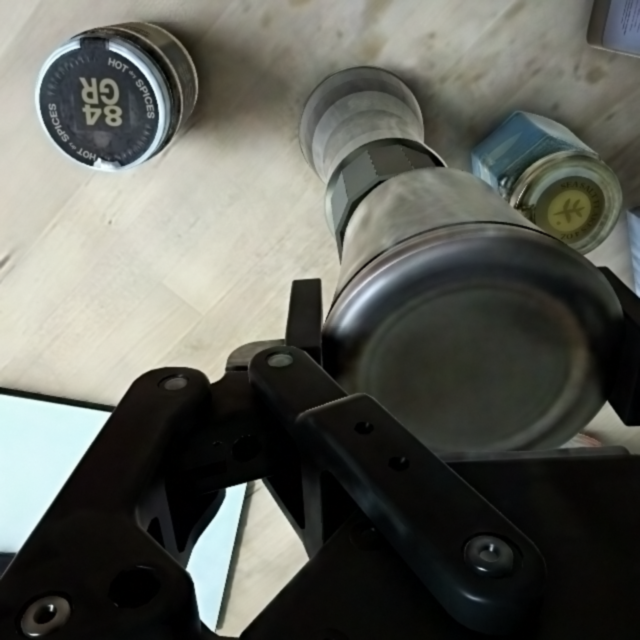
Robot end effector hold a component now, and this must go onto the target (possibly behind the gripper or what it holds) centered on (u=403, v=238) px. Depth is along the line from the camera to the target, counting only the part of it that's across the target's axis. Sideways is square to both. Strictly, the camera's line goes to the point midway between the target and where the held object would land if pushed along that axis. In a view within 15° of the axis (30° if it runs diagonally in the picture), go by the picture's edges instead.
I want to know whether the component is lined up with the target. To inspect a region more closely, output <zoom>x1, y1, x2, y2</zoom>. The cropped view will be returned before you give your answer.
<zoom>260, 0, 620, 360</zoom>
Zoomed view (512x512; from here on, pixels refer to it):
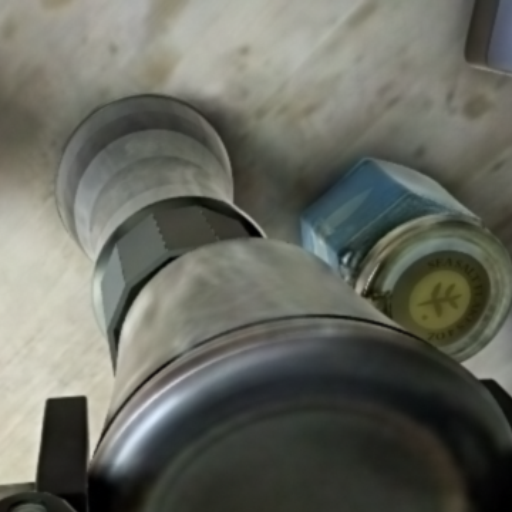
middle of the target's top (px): (204,339)
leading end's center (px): (238,351)
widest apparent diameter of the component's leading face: 246 px
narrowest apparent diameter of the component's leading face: 212 px
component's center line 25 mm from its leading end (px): (259,413)
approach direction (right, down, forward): [-0.03, -0.45, 0.89]
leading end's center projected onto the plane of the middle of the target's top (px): (224,321)
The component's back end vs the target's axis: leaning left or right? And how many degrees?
left, 3 degrees
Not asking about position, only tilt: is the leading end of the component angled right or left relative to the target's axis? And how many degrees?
right, 3 degrees
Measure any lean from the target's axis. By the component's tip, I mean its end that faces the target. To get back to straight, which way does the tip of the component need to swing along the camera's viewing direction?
Away from the camera
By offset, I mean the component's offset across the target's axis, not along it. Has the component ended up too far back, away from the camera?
No
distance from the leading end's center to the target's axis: 5.7 mm
